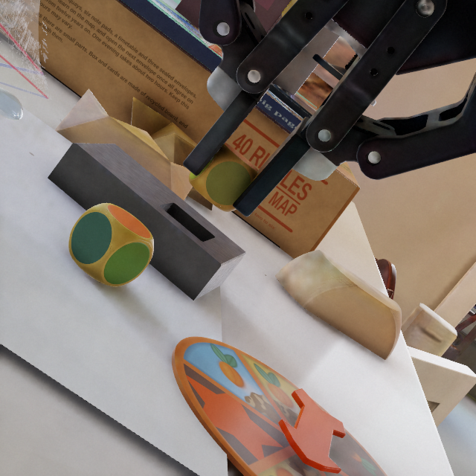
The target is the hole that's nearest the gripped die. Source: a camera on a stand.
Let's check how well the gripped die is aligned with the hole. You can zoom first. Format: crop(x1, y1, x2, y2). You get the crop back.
crop(130, 120, 270, 260)
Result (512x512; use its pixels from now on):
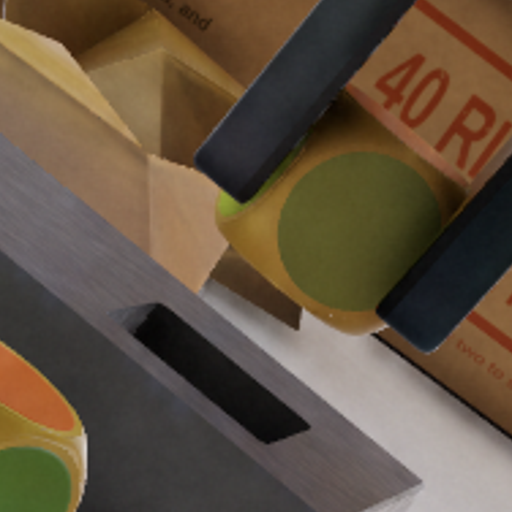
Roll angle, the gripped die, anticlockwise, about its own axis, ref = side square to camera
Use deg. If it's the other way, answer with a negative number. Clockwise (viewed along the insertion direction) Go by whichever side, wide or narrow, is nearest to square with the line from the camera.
17
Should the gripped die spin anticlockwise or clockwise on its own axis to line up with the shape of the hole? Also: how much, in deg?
Clockwise, 26 degrees
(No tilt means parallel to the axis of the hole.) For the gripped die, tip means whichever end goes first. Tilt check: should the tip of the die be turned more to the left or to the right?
right
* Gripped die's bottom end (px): (283, 278)
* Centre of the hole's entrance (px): (211, 371)
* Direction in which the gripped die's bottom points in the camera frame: [-0.64, 0.75, 0.15]
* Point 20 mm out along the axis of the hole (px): (329, 218)
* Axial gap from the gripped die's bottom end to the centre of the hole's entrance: 12 mm
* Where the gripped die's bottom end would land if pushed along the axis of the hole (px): (211, 371)
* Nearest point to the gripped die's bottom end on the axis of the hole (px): (283, 278)
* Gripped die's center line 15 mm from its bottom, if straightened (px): (373, 162)
